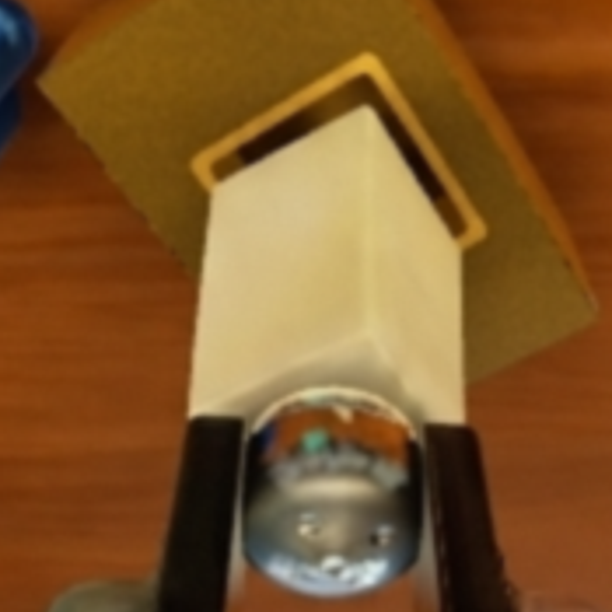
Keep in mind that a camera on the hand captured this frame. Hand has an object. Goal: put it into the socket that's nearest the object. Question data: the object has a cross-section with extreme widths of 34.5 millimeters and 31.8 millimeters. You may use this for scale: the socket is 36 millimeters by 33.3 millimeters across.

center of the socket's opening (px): [340, 198]
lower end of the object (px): [338, 217]
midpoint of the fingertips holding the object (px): [331, 475]
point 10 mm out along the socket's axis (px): [340, 224]
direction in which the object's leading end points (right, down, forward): [-0.02, -0.61, 0.79]
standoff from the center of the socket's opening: 2.2 mm
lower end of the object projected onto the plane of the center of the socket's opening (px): [338, 212]
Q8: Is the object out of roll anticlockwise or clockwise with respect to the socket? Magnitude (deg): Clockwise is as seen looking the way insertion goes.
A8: clockwise, 2 degrees
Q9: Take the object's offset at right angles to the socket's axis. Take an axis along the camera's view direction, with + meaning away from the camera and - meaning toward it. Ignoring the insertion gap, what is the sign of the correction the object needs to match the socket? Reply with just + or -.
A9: -
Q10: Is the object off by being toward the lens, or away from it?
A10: Away from the lens, 2.8 mm.
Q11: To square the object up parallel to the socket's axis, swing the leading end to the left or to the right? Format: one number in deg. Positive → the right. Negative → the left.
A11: 0
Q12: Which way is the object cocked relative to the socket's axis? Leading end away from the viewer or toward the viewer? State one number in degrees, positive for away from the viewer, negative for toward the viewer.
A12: -4
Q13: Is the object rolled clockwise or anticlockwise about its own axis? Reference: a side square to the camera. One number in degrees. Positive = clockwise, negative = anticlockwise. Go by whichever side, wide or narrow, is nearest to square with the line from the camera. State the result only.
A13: -32
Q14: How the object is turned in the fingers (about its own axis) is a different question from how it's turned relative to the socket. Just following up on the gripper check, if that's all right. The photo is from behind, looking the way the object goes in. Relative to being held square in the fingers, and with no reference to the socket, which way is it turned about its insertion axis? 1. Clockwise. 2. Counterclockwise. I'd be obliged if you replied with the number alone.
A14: 2
